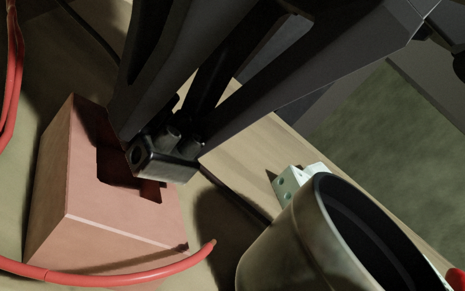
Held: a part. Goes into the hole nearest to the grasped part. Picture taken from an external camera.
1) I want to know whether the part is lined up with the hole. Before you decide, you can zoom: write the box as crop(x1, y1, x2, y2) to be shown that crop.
crop(50, 70, 210, 230)
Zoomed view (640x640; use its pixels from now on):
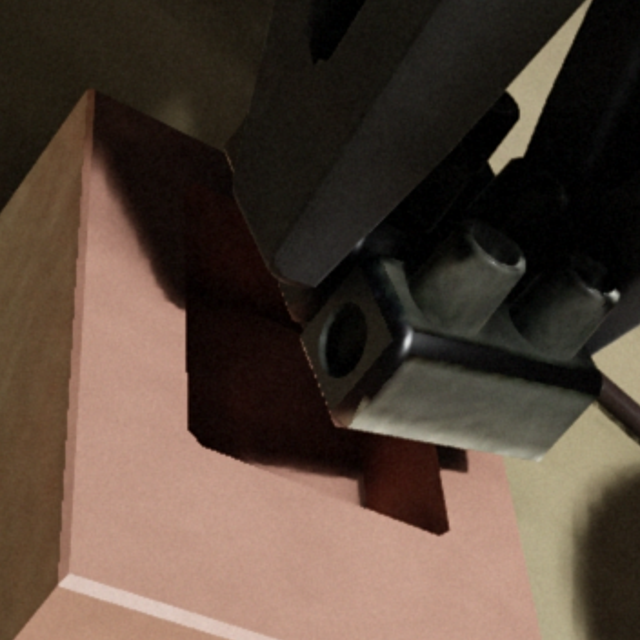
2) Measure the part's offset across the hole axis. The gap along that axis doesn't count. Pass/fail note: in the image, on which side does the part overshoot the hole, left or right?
Right
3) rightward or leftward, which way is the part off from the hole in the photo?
rightward
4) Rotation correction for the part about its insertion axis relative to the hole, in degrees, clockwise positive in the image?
+16
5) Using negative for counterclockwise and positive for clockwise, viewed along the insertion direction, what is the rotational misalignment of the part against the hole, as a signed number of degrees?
-16°
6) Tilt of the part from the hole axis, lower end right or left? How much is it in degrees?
0 degrees
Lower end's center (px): (375, 308)
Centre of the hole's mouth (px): (312, 351)
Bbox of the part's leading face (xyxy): [213, 147, 540, 472]
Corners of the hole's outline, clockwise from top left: (183, 176), (407, 282), (452, 541), (187, 441)
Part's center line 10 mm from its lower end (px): (446, 222)
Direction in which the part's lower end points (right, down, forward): [-0.63, 0.68, 0.37]
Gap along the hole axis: 6.9 mm
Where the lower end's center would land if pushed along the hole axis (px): (328, 365)
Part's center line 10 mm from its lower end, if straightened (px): (447, 222)
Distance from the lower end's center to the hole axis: 1.8 mm
